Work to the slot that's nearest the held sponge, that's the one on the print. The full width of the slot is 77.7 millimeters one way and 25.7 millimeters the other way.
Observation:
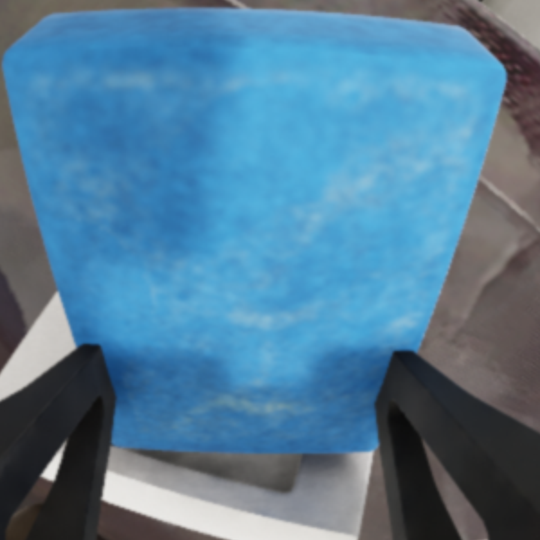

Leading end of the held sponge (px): (244, 423)
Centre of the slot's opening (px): (173, 424)
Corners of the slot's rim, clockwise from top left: (79, 359), (311, 419), (291, 495), (43, 421)
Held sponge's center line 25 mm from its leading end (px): (245, 371)
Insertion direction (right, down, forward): [-0.02, 0.76, 0.65]
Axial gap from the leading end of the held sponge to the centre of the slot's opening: 7 mm
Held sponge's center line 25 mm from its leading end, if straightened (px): (243, 371)
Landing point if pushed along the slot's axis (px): (244, 436)
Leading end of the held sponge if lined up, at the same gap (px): (170, 411)

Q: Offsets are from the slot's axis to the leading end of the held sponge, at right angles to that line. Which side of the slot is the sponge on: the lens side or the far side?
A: the lens side

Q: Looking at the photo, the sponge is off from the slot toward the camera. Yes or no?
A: Yes

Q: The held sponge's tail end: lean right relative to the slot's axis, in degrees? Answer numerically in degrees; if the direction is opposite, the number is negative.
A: 1

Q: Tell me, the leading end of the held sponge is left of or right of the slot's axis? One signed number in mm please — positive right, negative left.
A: 20

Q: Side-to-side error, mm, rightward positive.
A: 20 mm

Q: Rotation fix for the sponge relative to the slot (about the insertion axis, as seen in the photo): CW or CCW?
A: CW

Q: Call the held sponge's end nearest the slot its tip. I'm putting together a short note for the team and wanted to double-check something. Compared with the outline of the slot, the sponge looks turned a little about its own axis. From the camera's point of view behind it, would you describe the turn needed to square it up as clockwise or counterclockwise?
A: Clockwise
